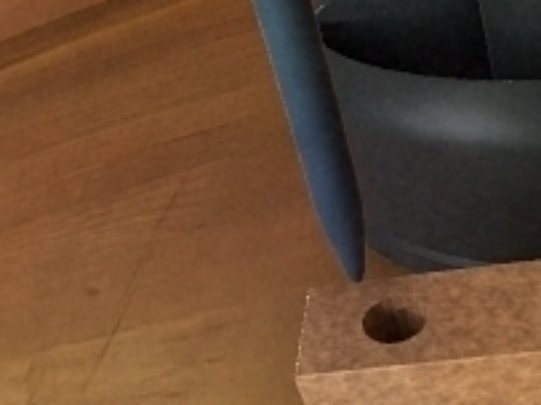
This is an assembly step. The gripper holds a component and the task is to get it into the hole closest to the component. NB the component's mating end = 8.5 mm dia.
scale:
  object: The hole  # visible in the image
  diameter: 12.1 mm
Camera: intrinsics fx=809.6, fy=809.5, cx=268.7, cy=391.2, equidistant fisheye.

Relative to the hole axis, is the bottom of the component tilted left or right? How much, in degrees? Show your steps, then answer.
Bottom at (358, 280)
50 mm back along its center line: (292, 37)
If it were straight, that would be at (281, 40)
The difference has a component of 11.0 px right
At about 6.52 px/mm, that's 11.0 / 6.52 = 1.7 mm
Its upper end leans asin(1.7 / 50) = 2° that way, so its bottom points left
Final answer: 2 degrees left

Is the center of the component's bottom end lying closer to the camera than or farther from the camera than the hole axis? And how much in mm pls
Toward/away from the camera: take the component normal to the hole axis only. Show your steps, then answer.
Bottom at (358, 280), hole at (394, 319)
Gap along the axis ≈ 2.9 mm
Pushed straight in, it lands at (361, 291)
Its miss has a component of 35.4 px farther from the camera
Scale that way ≈ 3.53 px/mm
Offset = 35.4 / 3.53 = 10.0 mm
Final answer: 10.0 mm farther

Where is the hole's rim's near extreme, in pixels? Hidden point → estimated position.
(401, 341)

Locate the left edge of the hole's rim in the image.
(362, 328)

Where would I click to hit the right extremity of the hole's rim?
(427, 310)

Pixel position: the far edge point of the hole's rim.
(388, 298)

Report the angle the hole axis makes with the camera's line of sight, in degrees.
48

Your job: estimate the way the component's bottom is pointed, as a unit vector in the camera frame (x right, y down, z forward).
[0.26, 0.67, 0.70]

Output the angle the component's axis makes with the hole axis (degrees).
2
